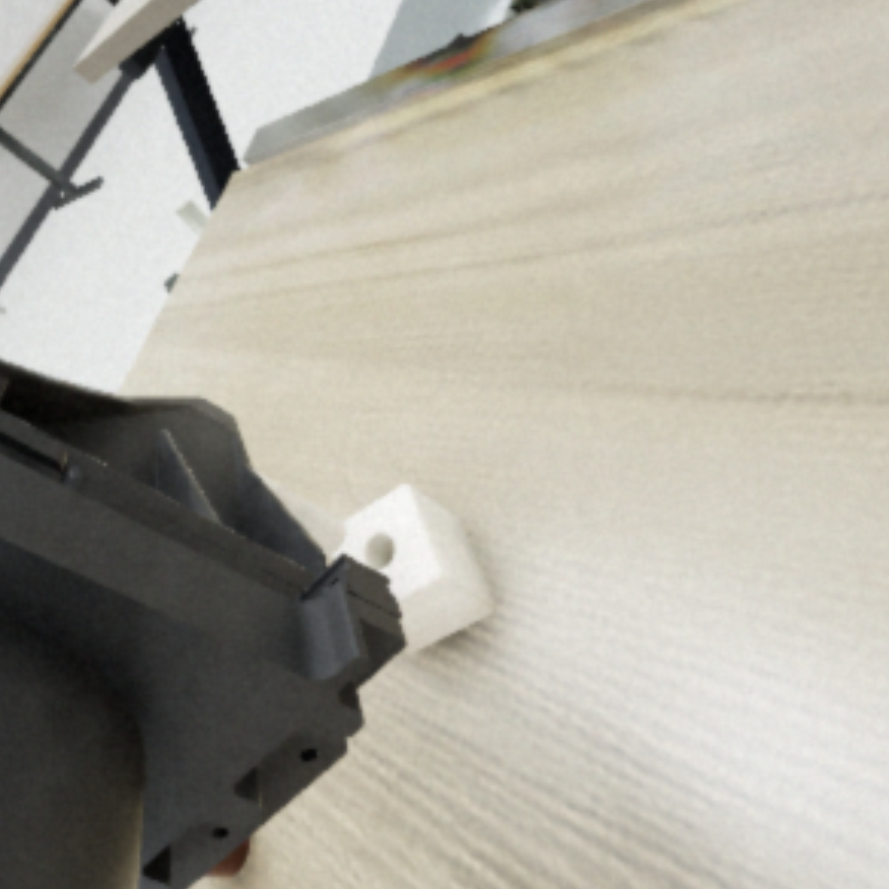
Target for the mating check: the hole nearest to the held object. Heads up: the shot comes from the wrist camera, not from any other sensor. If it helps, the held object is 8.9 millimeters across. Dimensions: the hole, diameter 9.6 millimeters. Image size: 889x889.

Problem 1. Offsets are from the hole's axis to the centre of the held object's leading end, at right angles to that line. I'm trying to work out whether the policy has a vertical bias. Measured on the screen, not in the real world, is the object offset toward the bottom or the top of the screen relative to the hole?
Bottom

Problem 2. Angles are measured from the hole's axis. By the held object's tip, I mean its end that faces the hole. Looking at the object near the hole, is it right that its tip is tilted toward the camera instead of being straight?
Yes
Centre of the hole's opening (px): (378, 550)
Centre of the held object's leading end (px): (335, 537)
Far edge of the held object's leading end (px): (328, 532)
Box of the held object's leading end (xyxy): [325, 521, 346, 554]
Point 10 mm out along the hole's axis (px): (356, 537)
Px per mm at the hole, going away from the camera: 3.0
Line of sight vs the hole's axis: 40 deg
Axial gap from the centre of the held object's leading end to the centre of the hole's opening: 13.5 mm
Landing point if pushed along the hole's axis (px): (366, 555)
